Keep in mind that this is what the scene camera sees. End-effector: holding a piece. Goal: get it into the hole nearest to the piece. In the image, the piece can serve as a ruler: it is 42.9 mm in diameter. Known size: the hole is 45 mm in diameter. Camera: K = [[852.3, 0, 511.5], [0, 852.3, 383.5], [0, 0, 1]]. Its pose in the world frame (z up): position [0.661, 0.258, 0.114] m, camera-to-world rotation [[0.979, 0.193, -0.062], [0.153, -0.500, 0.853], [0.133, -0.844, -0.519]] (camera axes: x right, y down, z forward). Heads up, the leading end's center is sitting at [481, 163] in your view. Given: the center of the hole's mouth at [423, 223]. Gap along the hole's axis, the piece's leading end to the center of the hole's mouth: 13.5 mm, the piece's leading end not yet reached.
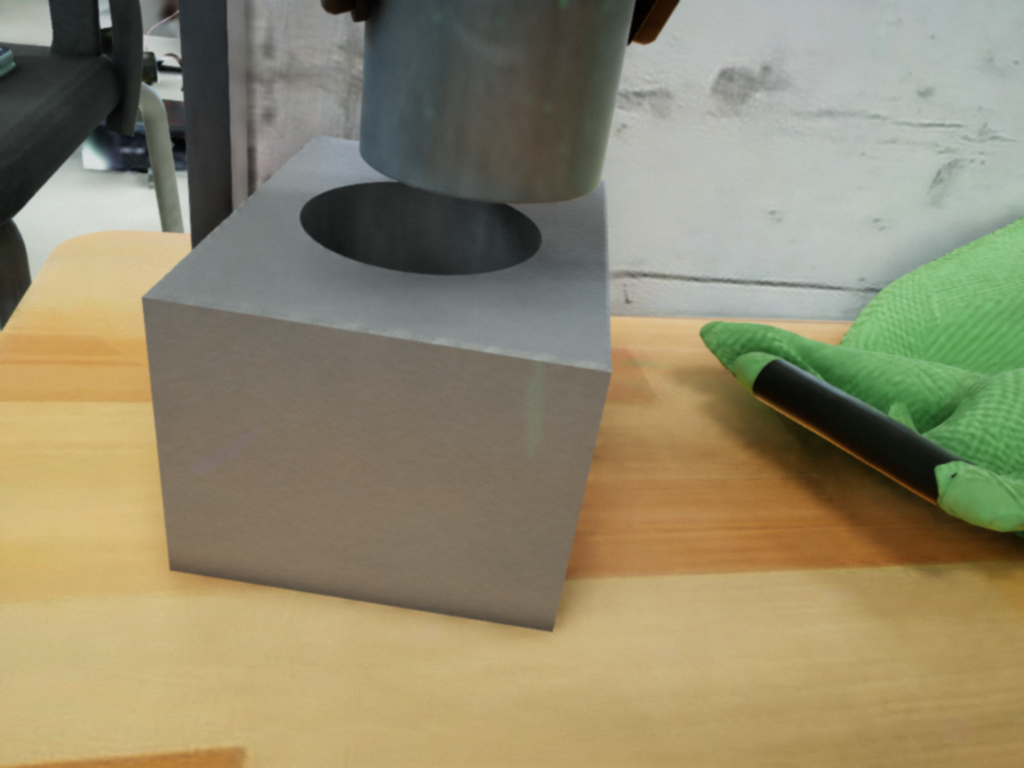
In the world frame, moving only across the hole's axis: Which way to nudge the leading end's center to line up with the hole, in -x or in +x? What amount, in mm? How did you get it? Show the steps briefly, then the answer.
Move right ≈ -9.4 mm, along [0.98, 0.18, 0.00]
Move away from the camera ≈ 2.6 mm, along [-0.18, 0.98, 0.00]
x: -9.4 × 0.98 + 2.6 × -0.18 = -9.7 mm
So: 9.7 mm -x
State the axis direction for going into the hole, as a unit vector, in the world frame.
[0.00, 0.00, -1.00]
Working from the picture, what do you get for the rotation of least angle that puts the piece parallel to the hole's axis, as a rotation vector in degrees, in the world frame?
[1, 0, 0]
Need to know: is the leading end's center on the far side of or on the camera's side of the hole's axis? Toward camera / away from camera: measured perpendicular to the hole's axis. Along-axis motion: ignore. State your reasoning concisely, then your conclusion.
Leading end at [481, 163], hole at [423, 223]
Gap along the axis ≈ 13.5 mm
Pushed straight in, it lands at [473, 234]
Its miss has a component of 5.2 px towards the camera
Scale that way ≈ 2.0 px/mm
Offset = 5.2 / 2.0 = 2.6 mm
So: Camera's side
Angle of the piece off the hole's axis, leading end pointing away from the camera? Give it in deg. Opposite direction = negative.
-1
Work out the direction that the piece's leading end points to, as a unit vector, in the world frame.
[0.00, -0.02, -1.00]
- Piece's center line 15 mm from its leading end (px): [491, 75]
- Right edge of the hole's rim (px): [541, 237]
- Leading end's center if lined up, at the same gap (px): [429, 152]
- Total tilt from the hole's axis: 1 degree
